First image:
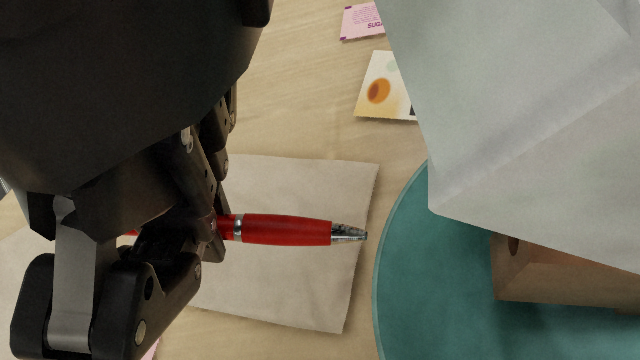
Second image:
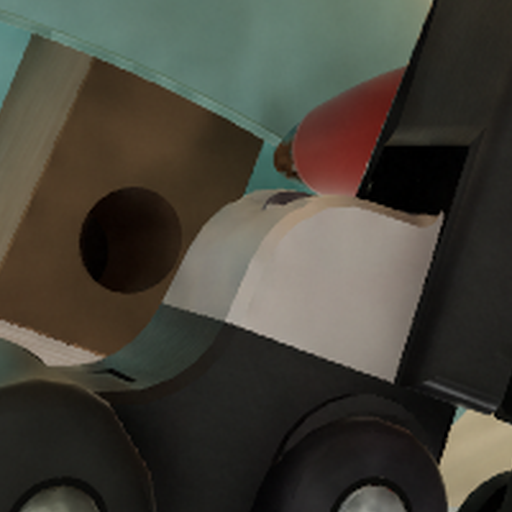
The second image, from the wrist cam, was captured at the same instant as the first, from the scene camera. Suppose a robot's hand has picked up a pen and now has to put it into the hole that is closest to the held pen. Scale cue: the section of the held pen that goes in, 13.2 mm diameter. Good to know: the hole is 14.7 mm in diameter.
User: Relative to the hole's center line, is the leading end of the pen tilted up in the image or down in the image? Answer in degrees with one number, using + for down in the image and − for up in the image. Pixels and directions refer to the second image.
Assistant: -1
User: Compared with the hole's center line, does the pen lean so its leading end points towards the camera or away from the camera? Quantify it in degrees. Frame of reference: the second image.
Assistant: 1° away
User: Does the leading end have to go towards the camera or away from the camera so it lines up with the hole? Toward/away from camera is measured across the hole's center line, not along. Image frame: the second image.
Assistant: towards
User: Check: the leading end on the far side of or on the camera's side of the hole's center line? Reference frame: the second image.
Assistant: far side
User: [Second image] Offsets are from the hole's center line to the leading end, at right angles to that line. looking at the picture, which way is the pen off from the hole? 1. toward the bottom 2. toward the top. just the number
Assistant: 2
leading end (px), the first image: [367, 235]
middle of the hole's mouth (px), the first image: [513, 237]
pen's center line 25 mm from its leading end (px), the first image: [307, 231]
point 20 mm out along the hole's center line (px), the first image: [461, 234]
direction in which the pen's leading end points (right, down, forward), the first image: [1.00, 0.05, -0.07]
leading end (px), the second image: [289, 158]
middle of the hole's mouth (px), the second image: [131, 239]
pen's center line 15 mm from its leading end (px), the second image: [337, 149]
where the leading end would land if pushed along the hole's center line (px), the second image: [147, 197]
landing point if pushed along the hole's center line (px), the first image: [508, 243]
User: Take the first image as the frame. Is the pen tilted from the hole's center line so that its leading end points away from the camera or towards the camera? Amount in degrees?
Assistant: 2° away
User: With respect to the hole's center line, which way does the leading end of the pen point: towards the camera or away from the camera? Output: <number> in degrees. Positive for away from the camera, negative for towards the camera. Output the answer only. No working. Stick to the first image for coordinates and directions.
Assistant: 2
